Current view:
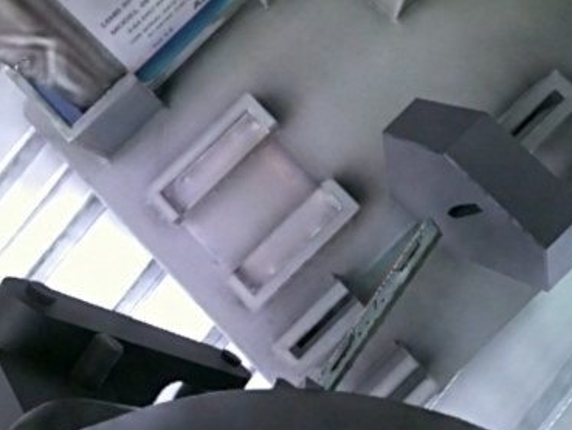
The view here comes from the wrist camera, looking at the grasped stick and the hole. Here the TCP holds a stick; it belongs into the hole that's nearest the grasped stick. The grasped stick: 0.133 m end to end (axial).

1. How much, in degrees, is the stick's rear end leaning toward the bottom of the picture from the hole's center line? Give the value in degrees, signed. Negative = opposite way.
10
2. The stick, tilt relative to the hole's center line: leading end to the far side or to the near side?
near side
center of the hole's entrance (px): (461,210)
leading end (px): (435,224)
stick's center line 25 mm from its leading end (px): (386,294)
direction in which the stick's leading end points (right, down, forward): [0.52, -0.84, -0.19]
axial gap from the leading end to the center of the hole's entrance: 8.0 mm
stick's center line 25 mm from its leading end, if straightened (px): (372,285)
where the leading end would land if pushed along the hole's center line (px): (455,204)
